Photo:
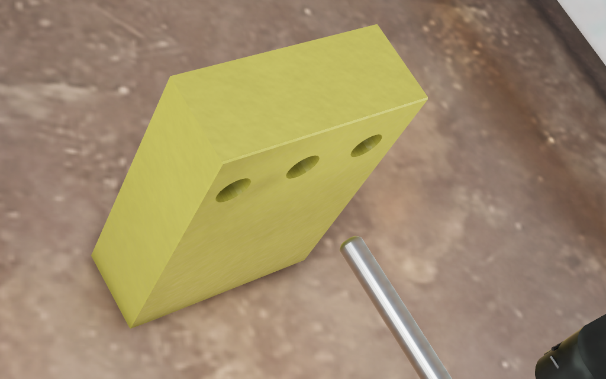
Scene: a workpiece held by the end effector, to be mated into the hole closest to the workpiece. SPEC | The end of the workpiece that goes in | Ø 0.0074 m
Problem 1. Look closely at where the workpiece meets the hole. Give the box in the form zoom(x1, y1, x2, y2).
zoom(180, 100, 450, 370)
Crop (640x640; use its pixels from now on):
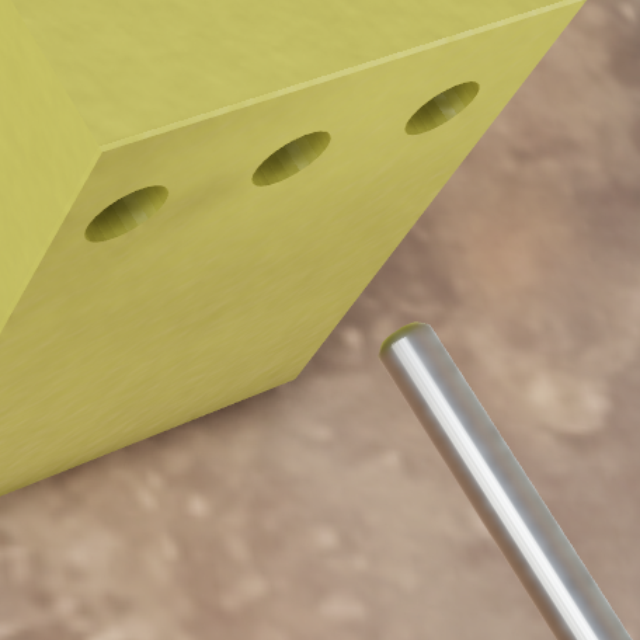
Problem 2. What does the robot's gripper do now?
Shift the workpiece 4.6 mm away from the viewer. Then slide it straight in.
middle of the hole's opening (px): (291, 158)
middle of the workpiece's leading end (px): (399, 334)
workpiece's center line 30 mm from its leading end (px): (534, 544)
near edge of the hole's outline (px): (283, 145)
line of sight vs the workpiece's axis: 76.2 deg
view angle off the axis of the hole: 70.8 deg
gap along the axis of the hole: 28.0 mm
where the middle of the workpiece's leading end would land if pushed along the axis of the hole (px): (283, 149)
